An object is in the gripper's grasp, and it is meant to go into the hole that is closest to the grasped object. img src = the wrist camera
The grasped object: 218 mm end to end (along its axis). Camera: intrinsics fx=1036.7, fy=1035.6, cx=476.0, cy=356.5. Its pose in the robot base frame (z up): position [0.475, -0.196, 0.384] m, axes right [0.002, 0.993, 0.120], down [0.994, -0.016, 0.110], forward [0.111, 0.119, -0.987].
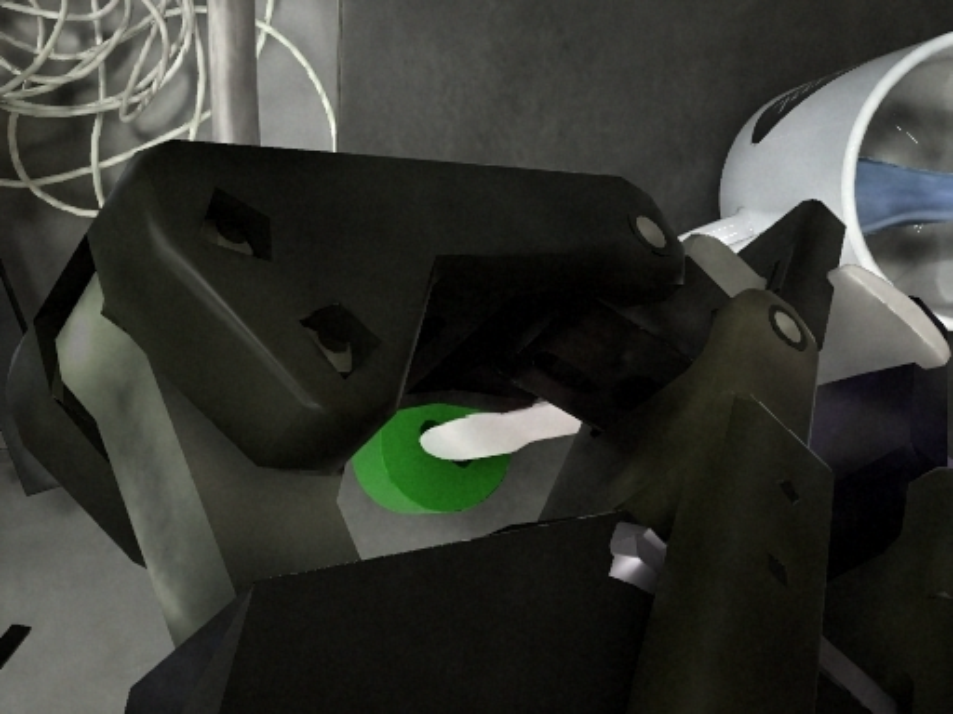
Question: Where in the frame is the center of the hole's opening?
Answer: (447, 442)

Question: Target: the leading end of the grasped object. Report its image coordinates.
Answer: (427, 449)

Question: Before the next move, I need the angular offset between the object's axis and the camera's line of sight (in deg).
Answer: 16°

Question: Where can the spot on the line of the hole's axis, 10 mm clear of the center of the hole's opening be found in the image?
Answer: (456, 440)

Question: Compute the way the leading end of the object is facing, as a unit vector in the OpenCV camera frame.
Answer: [-0.31, 0.16, 0.94]

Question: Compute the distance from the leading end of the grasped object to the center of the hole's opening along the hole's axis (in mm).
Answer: 2.2 mm

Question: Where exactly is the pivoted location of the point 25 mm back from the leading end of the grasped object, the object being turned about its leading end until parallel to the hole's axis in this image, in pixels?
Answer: (450, 443)

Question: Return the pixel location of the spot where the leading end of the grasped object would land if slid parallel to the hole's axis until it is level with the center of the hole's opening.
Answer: (425, 449)

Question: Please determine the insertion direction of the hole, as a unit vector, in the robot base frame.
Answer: [0.26, -0.20, -0.95]

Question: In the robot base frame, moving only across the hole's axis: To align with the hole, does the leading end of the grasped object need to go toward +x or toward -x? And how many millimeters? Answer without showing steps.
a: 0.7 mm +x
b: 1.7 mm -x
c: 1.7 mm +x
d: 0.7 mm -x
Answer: b

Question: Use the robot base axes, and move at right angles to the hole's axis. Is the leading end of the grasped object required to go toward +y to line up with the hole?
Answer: yes

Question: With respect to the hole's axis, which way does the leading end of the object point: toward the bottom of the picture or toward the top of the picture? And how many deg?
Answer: 0°

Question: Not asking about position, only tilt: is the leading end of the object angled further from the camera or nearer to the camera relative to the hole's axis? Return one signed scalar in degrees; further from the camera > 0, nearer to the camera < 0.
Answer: 0

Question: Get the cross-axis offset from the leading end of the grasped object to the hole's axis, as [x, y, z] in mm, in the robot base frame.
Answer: [-1.7, 7.1, -1.9]

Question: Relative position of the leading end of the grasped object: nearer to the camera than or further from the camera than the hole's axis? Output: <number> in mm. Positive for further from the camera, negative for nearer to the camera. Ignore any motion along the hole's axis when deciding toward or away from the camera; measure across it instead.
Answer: -7.5

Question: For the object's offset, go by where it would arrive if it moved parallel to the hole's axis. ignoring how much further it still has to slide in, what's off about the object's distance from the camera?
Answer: it's too close
